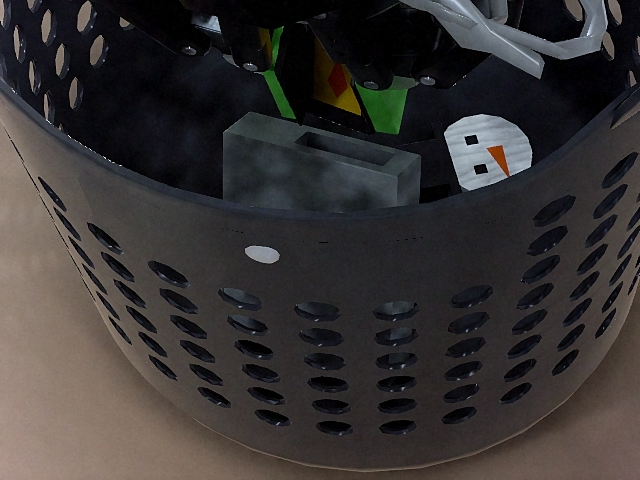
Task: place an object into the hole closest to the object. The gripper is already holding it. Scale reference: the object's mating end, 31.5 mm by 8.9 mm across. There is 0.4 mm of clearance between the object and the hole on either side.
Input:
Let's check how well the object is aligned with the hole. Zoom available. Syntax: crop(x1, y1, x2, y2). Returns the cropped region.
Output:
crop(260, 10, 460, 210)
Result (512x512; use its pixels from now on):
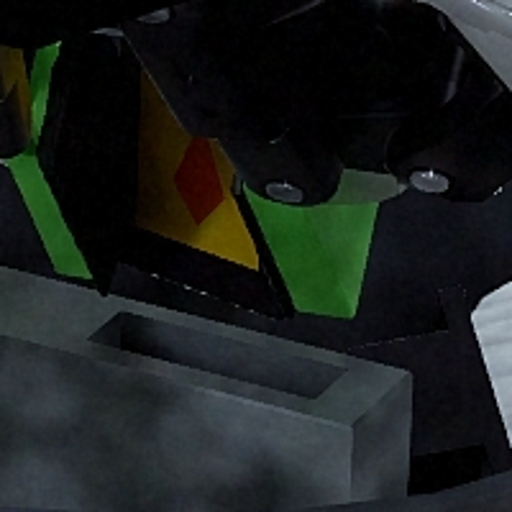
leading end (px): [214, 281]
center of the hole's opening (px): [216, 354]
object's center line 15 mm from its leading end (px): [218, 171]
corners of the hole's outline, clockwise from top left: [85, 340], [120, 310], [348, 369], [314, 400]
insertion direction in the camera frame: [-0.02, 0.87, 0.49]
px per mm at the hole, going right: 8.0
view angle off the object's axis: 63.8°
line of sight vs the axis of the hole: 62.7°
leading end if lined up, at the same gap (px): [218, 281]
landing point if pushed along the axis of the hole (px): [211, 354]
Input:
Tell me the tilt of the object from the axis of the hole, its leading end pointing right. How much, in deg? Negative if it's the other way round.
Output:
-0.7
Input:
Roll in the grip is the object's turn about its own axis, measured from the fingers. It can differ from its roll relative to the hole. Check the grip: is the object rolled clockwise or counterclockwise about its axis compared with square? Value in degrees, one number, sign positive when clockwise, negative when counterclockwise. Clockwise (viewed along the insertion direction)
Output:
21.9
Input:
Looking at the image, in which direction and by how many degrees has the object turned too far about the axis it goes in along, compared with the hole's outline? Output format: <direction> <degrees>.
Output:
clockwise 9.7
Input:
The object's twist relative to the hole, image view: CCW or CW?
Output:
CW
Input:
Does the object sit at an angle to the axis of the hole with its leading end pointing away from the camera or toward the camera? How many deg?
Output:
toward, 0.5°
